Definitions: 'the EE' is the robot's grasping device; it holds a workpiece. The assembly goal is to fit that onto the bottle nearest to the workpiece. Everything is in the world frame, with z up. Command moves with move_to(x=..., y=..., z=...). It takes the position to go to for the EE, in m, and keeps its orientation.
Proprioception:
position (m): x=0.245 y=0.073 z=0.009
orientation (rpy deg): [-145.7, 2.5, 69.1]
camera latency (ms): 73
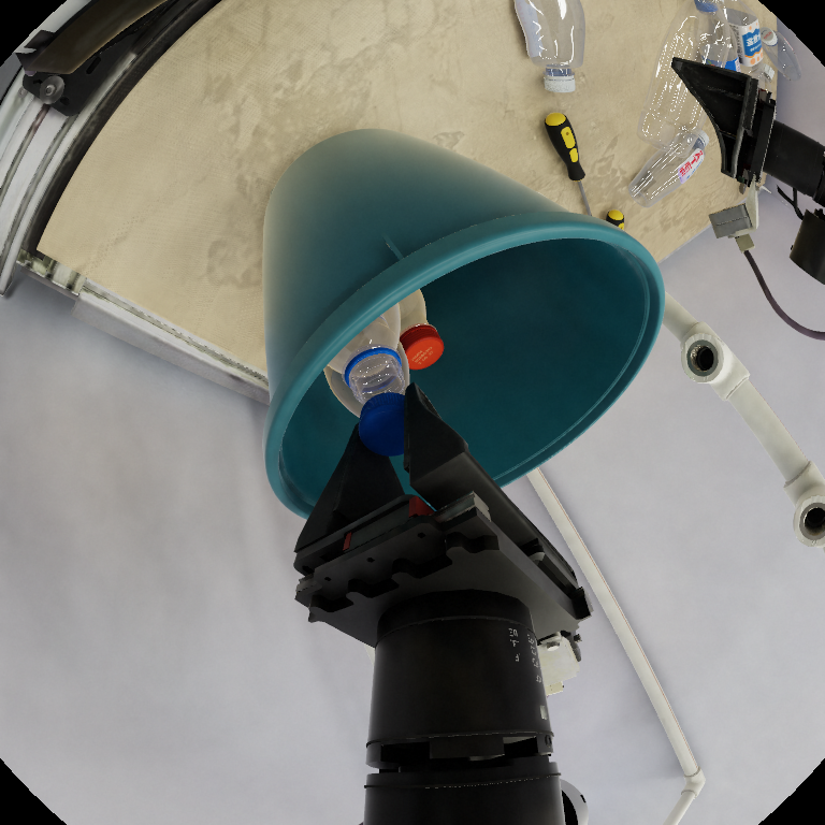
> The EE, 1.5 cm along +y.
move_to(x=0.245, y=0.088, z=0.009)
